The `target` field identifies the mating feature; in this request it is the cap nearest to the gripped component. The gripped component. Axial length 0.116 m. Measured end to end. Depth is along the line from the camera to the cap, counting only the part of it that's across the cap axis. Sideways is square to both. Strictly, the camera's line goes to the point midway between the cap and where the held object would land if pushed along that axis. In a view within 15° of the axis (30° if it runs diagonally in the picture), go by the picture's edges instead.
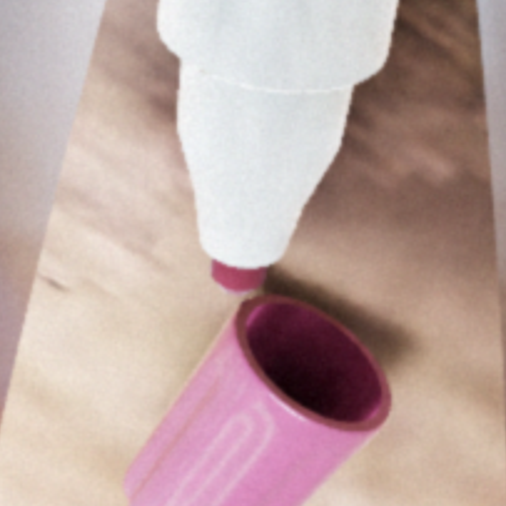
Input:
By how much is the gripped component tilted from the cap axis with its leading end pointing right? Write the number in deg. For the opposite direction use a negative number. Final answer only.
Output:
21
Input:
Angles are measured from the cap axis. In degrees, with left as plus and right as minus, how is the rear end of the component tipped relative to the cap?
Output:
+21°
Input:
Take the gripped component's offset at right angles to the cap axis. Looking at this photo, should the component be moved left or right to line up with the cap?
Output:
It should be moved right.
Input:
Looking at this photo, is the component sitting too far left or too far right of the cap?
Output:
It's sitting too far left.
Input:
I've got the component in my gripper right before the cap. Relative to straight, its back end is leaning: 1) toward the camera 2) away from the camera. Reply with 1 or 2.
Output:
1
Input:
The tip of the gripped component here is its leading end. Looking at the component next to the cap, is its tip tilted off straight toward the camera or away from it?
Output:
Its tip is tilted off away from the camera.
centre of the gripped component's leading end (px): (236, 286)
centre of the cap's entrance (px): (315, 361)
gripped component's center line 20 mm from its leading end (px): (265, 84)
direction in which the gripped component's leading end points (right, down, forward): [-0.13, 0.87, 0.48]
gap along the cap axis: 2.7 mm
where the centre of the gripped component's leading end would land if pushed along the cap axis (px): (220, 308)
